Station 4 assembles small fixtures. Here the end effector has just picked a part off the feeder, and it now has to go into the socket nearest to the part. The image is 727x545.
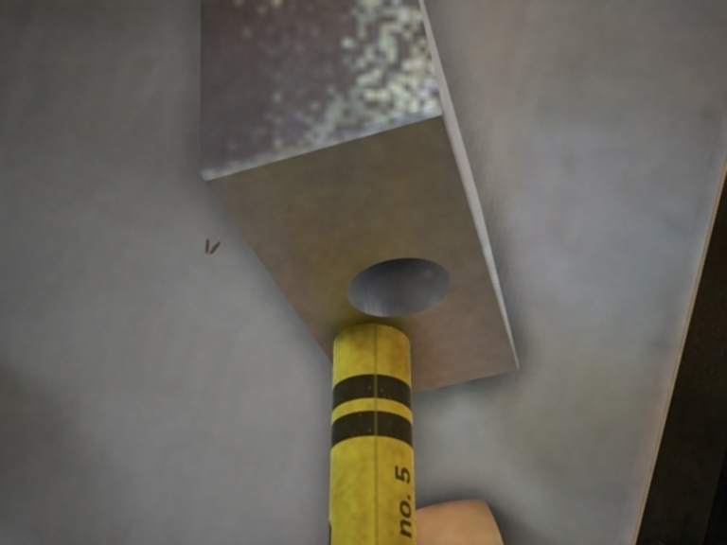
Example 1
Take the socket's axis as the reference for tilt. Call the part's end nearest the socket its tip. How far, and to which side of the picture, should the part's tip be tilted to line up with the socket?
6° to the left
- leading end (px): (371, 341)
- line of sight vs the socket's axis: 57°
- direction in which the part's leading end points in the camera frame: [0.00, -0.82, 0.57]
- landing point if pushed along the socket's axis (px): (371, 337)
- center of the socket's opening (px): (399, 288)
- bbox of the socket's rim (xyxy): [347, 257, 451, 317]
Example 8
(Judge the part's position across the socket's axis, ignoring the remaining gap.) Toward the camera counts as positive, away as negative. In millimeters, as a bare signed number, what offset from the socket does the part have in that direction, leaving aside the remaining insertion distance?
-8.8
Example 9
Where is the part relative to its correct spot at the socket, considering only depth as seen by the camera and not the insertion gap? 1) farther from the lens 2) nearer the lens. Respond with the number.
1
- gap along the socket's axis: 0.5 mm
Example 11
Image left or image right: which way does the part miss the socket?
Image left
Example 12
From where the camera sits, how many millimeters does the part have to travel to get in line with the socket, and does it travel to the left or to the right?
3.6 mm, to the right
